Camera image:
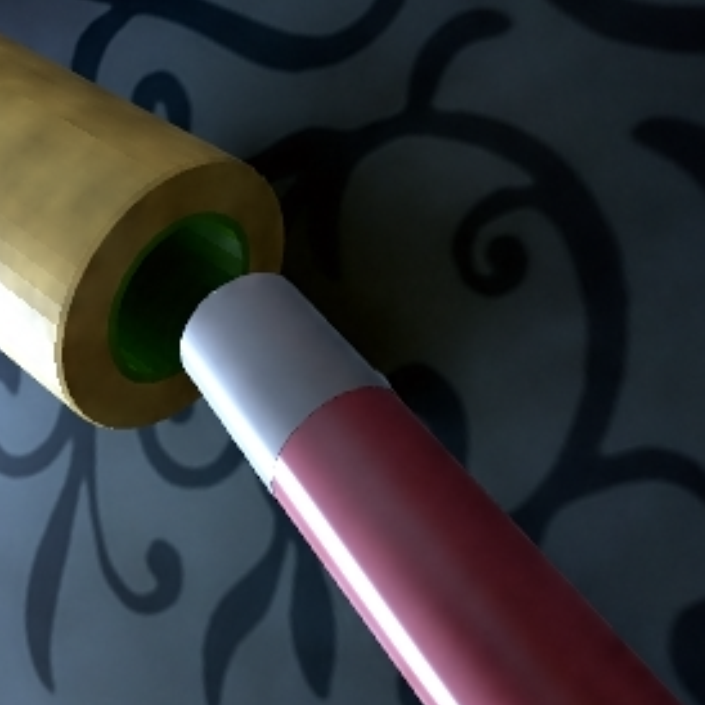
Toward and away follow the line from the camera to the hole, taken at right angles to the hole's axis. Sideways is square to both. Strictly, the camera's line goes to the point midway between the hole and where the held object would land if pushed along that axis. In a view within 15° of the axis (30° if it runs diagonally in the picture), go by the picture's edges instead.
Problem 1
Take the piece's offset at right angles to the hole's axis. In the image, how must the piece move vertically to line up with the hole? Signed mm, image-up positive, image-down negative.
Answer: -1 mm

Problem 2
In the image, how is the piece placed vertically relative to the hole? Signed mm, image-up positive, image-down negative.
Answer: +1 mm

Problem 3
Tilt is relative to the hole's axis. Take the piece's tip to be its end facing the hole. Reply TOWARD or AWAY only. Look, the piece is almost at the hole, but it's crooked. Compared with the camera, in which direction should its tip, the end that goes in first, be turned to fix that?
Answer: TOWARD

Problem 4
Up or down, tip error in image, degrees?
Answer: Up 12.8°

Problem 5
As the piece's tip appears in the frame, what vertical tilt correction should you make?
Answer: Tip tilted down

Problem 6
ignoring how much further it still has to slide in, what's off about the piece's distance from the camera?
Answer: it's too close

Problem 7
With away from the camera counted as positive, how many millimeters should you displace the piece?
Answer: 6 mm
